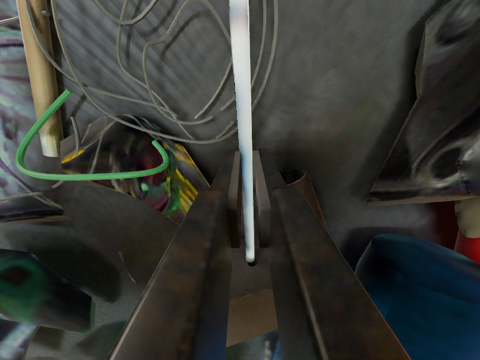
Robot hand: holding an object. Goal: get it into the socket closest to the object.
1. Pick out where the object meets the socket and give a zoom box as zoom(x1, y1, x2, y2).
zoom(200, 210, 300, 310)
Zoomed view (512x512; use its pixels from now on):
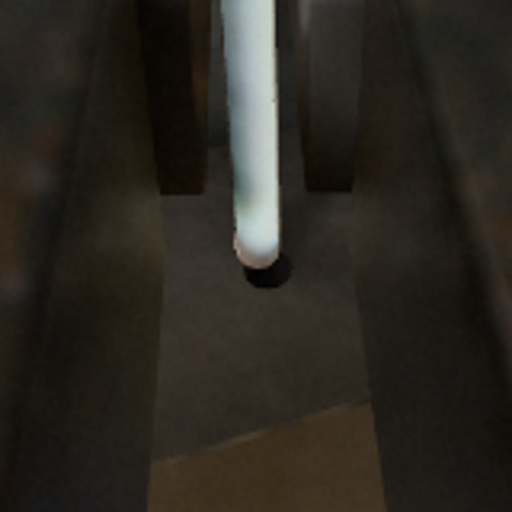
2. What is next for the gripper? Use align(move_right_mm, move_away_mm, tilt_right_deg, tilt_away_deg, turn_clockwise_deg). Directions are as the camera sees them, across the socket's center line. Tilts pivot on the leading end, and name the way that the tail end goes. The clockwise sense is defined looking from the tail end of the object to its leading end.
align(1.3, -2.9, -4, 13, 0)
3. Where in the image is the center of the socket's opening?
[268, 269]
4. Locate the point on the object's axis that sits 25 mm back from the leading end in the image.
[253, 156]
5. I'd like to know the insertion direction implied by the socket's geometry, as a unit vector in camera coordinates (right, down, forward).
[0.14, 0.95, 0.28]
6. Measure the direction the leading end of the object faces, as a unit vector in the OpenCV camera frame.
[0.06, 0.86, 0.50]
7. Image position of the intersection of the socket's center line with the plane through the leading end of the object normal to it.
[267, 261]
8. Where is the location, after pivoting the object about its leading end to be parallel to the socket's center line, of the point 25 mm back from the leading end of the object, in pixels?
[240, 131]
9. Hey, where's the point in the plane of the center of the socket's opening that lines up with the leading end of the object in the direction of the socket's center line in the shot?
[259, 257]
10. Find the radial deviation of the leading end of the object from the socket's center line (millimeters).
3
